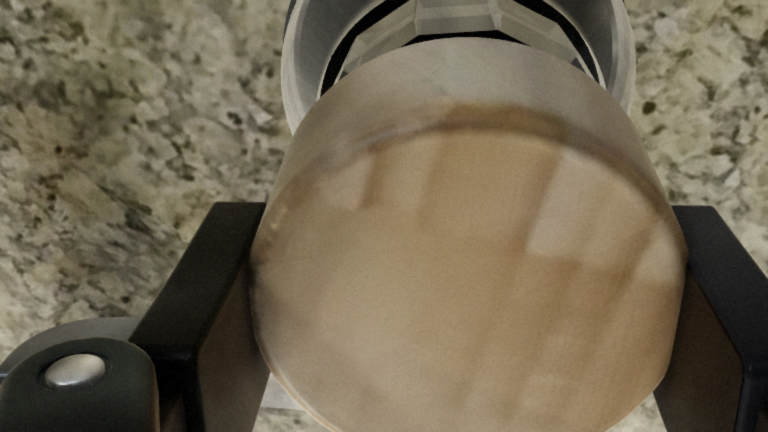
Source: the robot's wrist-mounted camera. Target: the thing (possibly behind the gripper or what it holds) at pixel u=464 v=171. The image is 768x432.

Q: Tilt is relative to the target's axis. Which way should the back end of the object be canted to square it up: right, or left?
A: It should be canted right.
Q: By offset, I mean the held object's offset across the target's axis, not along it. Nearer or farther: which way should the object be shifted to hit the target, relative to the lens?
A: Nearer
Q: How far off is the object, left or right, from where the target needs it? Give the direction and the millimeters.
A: 1 mm left
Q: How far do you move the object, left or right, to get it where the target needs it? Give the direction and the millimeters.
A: 1 mm right
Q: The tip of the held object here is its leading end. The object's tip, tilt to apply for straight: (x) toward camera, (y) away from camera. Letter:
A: y
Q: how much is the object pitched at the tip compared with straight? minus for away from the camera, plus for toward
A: +8°
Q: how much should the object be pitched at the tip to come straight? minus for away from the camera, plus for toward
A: -8°
